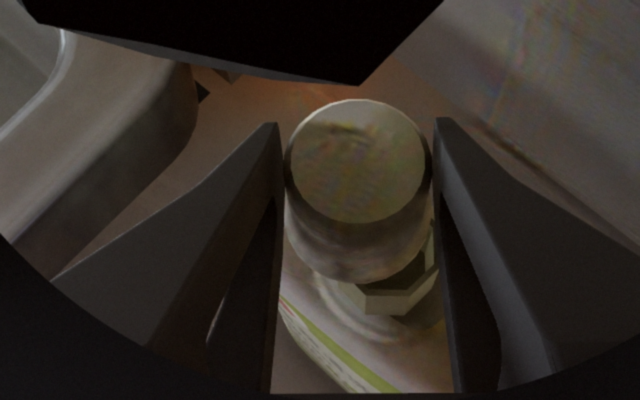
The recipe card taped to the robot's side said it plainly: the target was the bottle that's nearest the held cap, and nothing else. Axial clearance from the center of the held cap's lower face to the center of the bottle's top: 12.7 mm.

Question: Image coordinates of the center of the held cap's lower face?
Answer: (356, 212)
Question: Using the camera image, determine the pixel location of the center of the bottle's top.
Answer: (387, 244)
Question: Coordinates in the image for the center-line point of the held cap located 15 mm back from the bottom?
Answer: (357, 185)
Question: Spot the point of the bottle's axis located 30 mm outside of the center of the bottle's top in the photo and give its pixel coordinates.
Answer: (394, 197)
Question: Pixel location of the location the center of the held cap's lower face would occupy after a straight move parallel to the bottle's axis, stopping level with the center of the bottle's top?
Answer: (356, 231)
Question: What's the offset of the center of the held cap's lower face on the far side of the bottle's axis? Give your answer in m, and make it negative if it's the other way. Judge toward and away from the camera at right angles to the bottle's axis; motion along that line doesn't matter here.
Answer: 0.0026
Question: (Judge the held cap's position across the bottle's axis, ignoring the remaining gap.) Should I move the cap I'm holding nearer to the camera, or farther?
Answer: I should move it nearer.
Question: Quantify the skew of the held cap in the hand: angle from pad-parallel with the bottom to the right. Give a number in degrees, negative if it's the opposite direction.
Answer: -2
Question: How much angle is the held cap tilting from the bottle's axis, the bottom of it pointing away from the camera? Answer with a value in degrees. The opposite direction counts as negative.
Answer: -1
